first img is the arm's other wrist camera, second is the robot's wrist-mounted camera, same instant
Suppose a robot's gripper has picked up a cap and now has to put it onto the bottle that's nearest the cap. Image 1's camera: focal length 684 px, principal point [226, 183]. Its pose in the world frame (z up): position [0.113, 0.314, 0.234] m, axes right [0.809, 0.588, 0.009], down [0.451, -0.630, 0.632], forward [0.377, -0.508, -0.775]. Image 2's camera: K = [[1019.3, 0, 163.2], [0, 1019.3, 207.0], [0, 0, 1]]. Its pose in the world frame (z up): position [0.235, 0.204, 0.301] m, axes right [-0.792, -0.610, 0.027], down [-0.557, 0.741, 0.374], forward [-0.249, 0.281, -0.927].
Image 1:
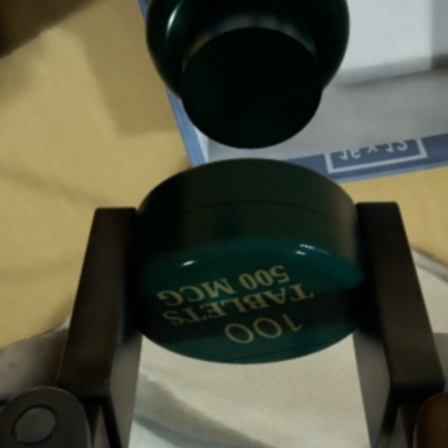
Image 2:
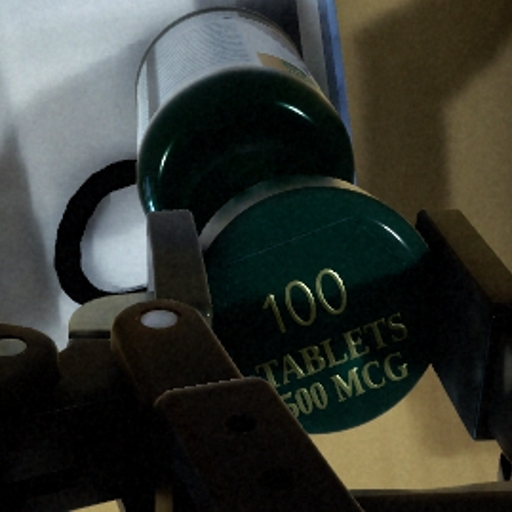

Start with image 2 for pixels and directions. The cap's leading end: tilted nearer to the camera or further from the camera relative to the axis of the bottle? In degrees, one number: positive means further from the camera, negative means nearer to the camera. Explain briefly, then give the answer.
Leading end at [300, 287]
10 mm back along its center line: [310, 303]
If it were straight, that would be at [309, 315]
The difference has a component of 11.0 px nearer to the camera
At about 5.45 px/mm, that's 11.0 / 5.45 = 2.0 mm
Its rear end leans asin(2.0 / 10) = 12° that way, so its leading end points further from the camera
=> 12
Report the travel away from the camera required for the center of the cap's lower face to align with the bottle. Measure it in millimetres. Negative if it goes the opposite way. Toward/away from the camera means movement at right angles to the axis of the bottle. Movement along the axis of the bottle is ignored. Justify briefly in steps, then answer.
Image 2: leading end at [300, 287], bottle at [258, 221]
Image 1: leading end at [245, 227], bottle at [251, 92]
Let g be the gap along the axis, d the offset away from image 2's camera, and s the offset to the right in image 2
s ≈ 3.6 mm
In image 2 it looks 12.9 mm out along the axis: 0.4 g + 0.92 d - 0.02 s = 12.9
In image 1 it looks 23.7 mm out along the axis: 0.53 g - 0.82 d + 0.22 s = 23.7
Solving: g = 38.9 mm, d = -2.8 mm
=> 2.8
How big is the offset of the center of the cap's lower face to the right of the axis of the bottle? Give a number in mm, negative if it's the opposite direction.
3.6
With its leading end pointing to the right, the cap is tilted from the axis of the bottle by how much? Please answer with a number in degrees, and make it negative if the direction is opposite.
-4
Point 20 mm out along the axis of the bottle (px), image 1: [255, 146]
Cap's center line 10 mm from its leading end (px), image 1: [247, 276]
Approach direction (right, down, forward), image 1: [-0.01, -0.63, 0.77]
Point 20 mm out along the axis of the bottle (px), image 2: [270, 261]
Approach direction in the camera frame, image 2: [-0.03, -0.37, 0.93]
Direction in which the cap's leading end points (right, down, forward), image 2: [-0.03, -0.17, 0.99]
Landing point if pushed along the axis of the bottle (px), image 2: [271, 203]
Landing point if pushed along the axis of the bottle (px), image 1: [240, 107]
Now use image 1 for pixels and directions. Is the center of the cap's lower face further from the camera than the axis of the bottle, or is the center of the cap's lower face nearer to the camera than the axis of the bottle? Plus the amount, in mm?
Further, 3.9 mm
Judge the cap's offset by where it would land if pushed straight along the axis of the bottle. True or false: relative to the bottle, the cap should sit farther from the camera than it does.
False
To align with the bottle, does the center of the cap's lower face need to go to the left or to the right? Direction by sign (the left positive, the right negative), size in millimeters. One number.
-2.7
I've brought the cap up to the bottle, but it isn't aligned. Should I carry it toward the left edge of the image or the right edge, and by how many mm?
The right edge, 2.7 mm
